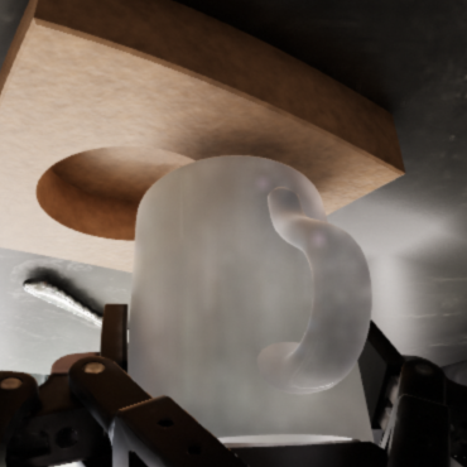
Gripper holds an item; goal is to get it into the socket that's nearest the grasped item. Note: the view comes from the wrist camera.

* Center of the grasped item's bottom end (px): (230, 214)
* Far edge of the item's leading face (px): (223, 261)
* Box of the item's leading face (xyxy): [138, 152, 320, 261]
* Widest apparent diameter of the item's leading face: 183 px
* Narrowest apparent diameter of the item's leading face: 108 px
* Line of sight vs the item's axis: 54 deg
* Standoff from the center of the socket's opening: 10.5 mm
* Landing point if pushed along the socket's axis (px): (229, 188)
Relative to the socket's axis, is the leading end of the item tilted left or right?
Left
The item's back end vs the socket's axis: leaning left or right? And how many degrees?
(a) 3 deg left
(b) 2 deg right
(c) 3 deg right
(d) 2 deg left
b
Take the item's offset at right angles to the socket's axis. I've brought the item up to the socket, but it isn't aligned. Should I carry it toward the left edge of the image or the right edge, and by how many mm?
The left edge, 35.3 mm
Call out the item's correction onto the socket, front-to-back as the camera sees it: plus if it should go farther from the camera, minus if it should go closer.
+9.8 mm
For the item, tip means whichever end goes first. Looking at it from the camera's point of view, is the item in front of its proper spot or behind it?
front
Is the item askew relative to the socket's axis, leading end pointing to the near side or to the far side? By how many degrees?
8 deg to the far side
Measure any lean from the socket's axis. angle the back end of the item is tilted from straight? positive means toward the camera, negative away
+8°
